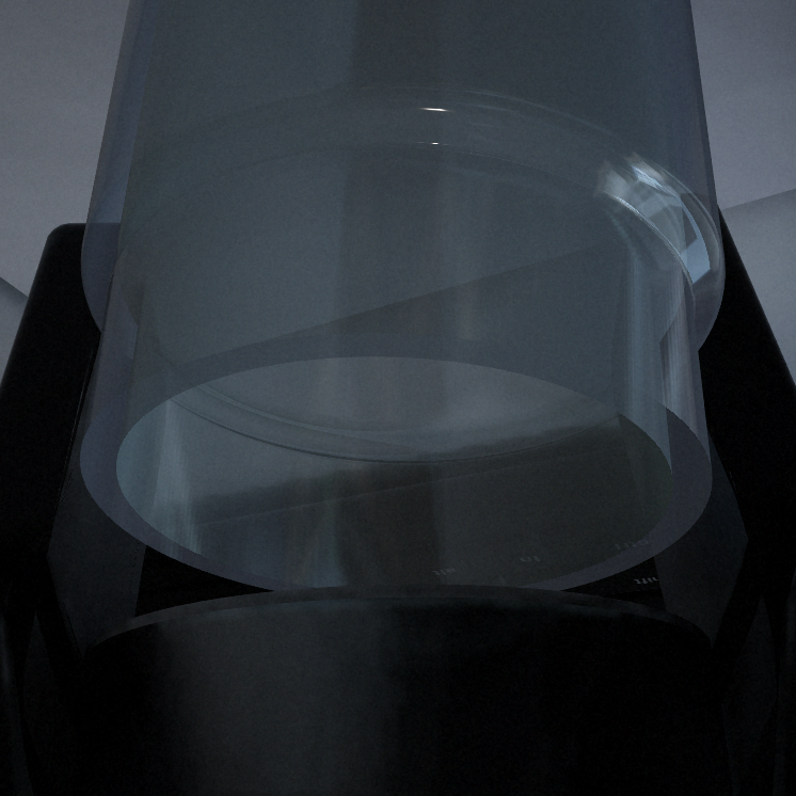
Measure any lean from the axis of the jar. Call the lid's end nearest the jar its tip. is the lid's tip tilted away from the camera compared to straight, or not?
no
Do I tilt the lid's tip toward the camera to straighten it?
No.
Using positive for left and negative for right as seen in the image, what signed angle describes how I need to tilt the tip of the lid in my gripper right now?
-3°
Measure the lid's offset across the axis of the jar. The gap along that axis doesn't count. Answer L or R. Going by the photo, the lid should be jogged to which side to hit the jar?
L
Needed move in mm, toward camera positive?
17.5 mm
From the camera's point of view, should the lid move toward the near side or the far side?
Toward the near side.
